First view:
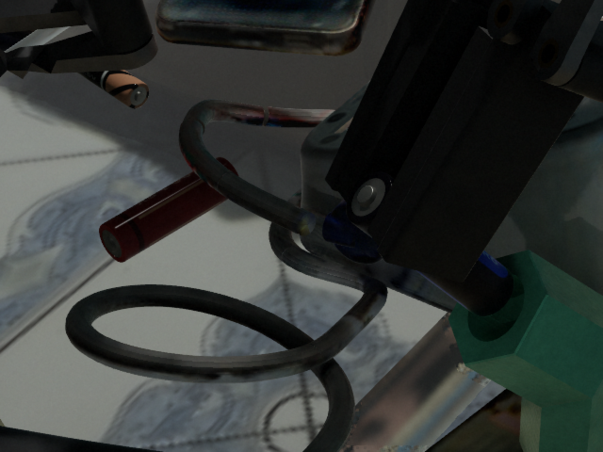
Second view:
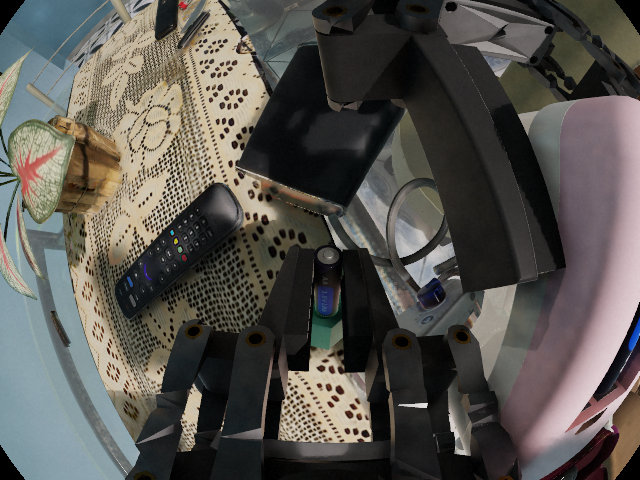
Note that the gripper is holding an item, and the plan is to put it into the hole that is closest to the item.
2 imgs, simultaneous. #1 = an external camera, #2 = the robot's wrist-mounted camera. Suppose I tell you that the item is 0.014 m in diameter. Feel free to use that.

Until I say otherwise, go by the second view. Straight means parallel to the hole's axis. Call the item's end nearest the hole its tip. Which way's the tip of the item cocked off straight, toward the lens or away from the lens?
Away

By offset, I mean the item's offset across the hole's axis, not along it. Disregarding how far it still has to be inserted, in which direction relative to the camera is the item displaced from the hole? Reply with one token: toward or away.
toward

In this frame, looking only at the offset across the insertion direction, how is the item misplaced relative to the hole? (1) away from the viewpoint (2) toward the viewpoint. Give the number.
2

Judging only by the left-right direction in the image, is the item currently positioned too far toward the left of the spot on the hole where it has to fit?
No

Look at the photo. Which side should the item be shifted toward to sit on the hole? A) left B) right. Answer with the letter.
A

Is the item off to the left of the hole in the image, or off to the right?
It's off to the right.
